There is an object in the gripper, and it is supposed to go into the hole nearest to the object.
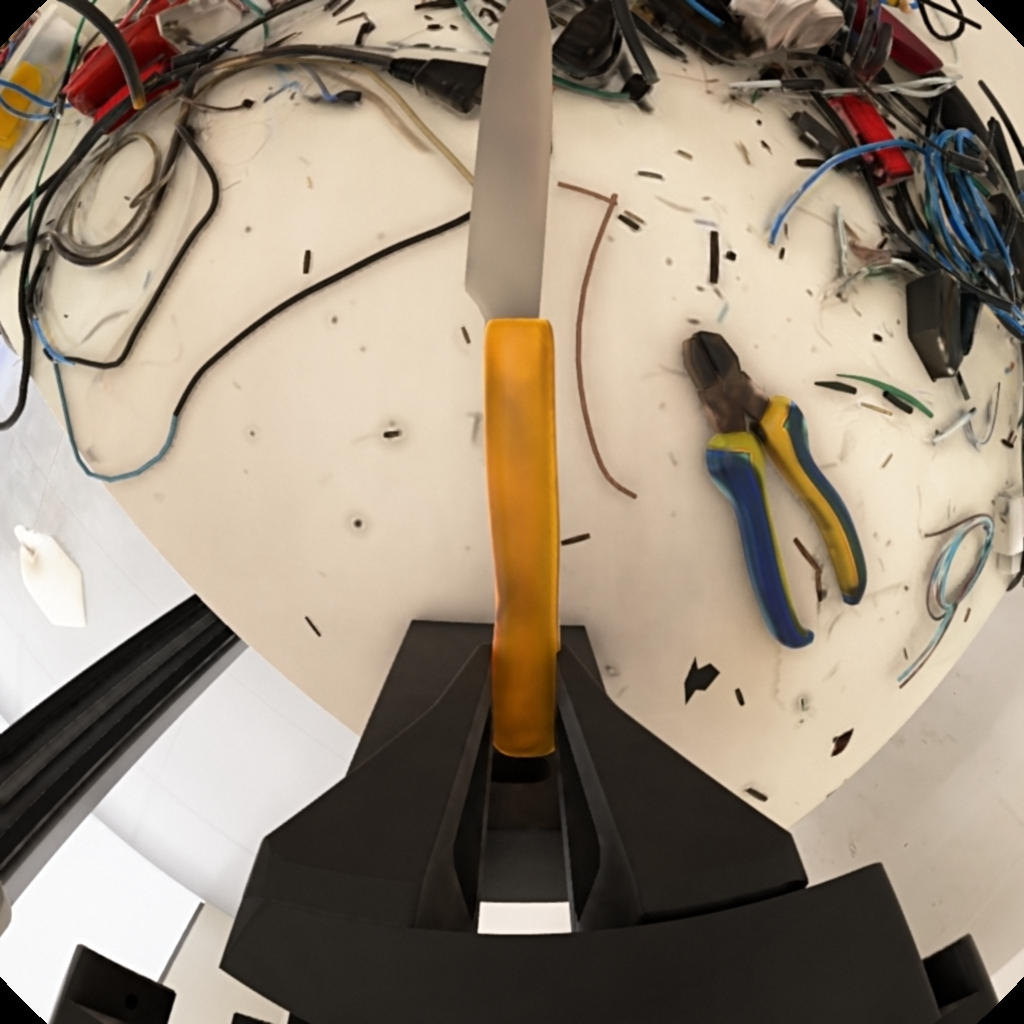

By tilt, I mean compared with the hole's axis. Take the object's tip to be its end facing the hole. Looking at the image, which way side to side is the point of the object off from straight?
Right

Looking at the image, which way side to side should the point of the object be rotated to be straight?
Left

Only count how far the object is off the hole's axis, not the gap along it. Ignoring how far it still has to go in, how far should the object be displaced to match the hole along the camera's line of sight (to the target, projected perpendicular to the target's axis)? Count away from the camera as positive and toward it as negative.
-2.1 mm

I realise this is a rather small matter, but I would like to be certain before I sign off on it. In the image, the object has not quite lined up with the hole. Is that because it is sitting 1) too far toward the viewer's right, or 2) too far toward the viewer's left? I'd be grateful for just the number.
1

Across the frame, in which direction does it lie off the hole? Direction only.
right

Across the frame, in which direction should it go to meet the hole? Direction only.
left
